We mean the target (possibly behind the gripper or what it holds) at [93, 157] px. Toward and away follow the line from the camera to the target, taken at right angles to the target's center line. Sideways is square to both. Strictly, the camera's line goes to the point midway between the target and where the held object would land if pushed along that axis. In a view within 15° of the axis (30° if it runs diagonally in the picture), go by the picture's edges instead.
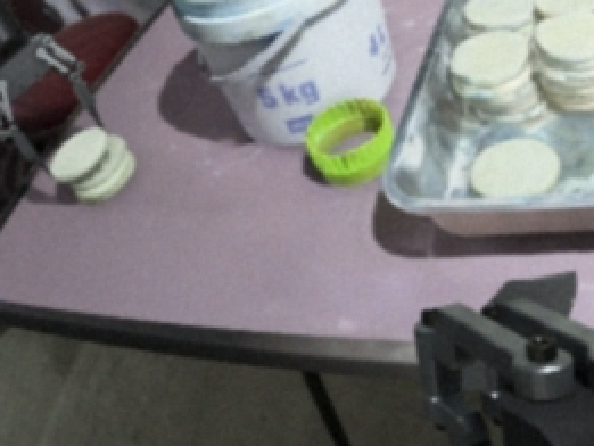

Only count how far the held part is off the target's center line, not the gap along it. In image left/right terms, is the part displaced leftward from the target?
Yes
